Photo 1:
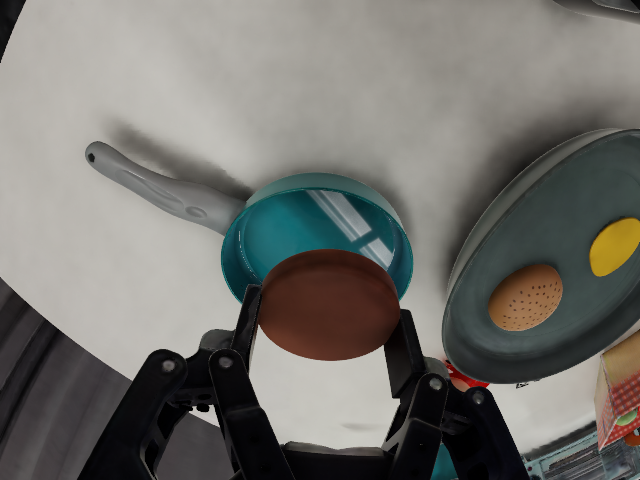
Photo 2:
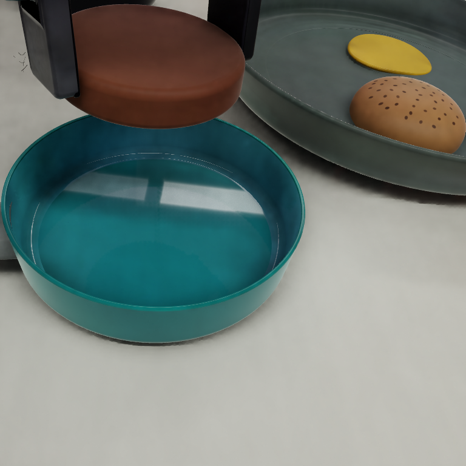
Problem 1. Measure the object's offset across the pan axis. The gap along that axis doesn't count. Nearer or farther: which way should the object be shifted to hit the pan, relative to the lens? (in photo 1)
Farther

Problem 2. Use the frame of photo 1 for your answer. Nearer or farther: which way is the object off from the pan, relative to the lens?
Nearer

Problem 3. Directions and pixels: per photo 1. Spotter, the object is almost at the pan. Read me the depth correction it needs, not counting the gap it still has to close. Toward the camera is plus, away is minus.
-16.4 mm

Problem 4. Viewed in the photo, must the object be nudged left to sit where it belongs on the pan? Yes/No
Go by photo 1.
Yes

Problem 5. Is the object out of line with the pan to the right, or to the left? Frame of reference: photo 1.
right
